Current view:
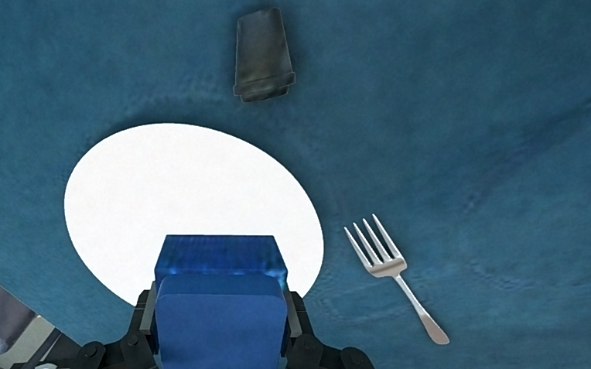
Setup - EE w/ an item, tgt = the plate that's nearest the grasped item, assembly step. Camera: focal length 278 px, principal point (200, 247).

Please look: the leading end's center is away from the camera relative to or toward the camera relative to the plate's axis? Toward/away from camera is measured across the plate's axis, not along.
toward
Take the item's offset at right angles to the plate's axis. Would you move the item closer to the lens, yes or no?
No
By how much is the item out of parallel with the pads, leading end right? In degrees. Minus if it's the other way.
0
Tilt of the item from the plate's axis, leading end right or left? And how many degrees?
6° left
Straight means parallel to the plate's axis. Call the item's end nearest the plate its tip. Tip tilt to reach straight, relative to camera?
15° toward the camera.
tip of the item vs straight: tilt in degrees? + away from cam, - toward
+15°
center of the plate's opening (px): (184, 255)
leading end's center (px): (218, 279)
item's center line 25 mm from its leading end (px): (218, 304)
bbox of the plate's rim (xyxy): [68, 131, 317, 326]
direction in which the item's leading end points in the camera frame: [0.05, -0.48, 0.87]
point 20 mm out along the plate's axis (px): (178, 272)
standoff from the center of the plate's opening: 37 mm
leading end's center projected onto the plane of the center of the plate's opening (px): (226, 243)
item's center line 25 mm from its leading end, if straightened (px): (211, 310)
